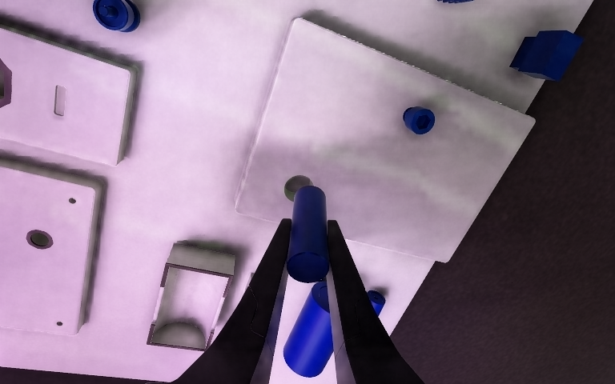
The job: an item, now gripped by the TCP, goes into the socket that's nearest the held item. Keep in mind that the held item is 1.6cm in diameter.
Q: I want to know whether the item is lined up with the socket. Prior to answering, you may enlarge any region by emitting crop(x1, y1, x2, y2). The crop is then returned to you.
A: crop(190, 110, 370, 290)
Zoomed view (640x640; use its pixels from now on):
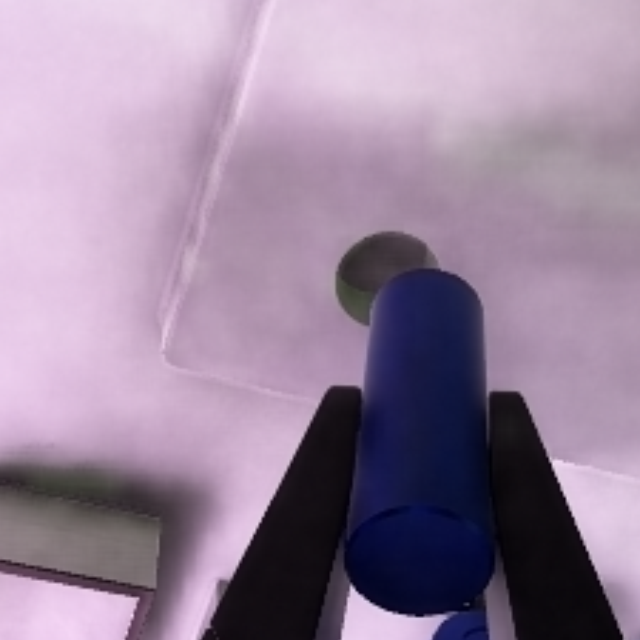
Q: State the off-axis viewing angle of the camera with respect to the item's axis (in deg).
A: 33°
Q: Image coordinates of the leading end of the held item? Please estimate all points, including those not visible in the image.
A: (427, 315)
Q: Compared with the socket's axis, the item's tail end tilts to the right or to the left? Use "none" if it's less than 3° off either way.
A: Left
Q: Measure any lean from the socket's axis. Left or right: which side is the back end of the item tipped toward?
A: Left
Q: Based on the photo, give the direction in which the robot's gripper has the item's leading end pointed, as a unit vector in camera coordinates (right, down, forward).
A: [0.02, -0.52, 0.85]
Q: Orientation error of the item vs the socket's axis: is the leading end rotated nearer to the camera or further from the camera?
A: Nearer
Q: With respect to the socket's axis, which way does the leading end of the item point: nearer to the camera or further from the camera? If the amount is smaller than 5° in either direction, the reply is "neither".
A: neither
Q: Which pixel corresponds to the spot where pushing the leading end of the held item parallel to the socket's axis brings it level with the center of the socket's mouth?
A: (406, 255)
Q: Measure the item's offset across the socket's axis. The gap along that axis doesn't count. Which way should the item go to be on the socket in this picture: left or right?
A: left
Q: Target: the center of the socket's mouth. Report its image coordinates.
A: (388, 281)
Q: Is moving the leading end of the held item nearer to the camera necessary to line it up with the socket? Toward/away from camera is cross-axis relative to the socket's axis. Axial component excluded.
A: No
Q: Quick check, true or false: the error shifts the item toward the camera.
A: True
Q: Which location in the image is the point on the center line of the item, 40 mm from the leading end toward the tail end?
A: (421, 507)
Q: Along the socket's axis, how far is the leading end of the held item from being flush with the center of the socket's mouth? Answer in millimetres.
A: 21.4 mm
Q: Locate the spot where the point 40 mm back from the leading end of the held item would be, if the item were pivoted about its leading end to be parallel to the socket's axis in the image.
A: (483, 474)
